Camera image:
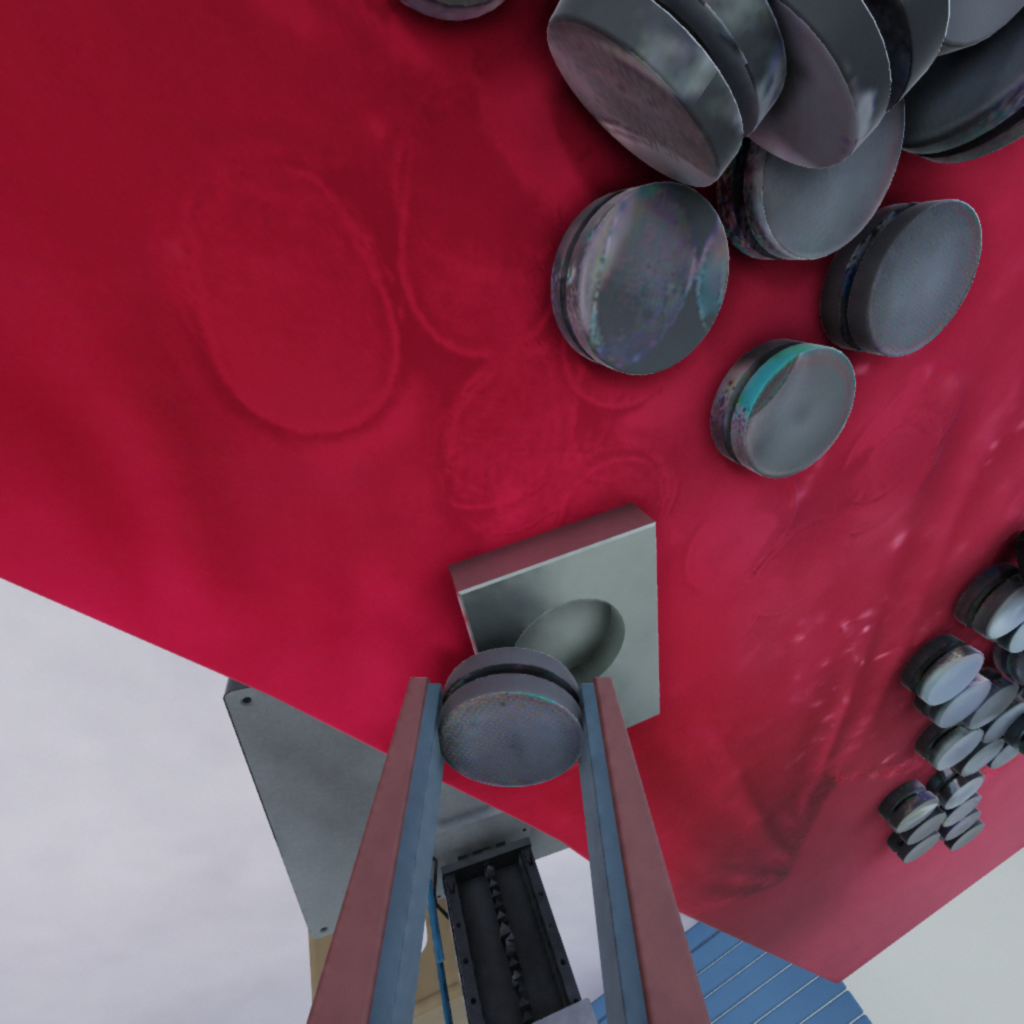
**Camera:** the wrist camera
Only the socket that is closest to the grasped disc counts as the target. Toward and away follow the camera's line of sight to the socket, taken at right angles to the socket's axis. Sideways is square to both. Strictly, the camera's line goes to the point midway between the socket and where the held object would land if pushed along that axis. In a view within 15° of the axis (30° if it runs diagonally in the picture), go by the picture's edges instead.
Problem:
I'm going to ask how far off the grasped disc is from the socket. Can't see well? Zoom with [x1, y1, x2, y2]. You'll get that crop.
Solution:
[290, 510, 700, 920]
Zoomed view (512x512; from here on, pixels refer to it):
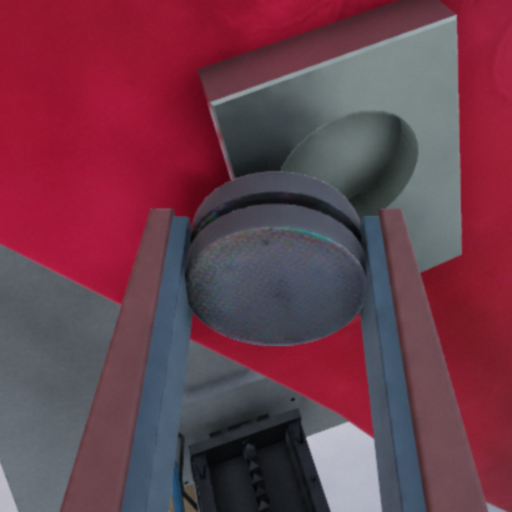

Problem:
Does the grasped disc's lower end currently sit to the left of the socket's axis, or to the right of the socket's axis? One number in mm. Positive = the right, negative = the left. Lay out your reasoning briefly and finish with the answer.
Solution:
Leading end at [276, 232], socket at [348, 174]
Gap along the axis ≈ 9.5 mm
Pushed straight in, it lands at [261, 197]
Its miss has a component of 87.8 px to the left
Scale that way ≈ 4.69 px/mm
Offset = 87.8 / 4.69 = 18.7 mm
Answer: -18.7

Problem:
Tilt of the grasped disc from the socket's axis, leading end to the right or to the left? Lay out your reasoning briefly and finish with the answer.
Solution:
Leading end at [276, 232]
10 mm back along its center line: [275, 277]
If it were straight, that would be at [293, 274]
The difference has a component of 17.1 px to the left
At about 5.57 px/mm, that's 17.1 / 5.57 = 3.1 mm
Its tail end leans asin(3.1 / 10) = 18° that way, so its leading end points to the right
Answer: right
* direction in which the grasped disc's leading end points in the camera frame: [0.01, -0.48, 0.88]
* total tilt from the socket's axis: 19°
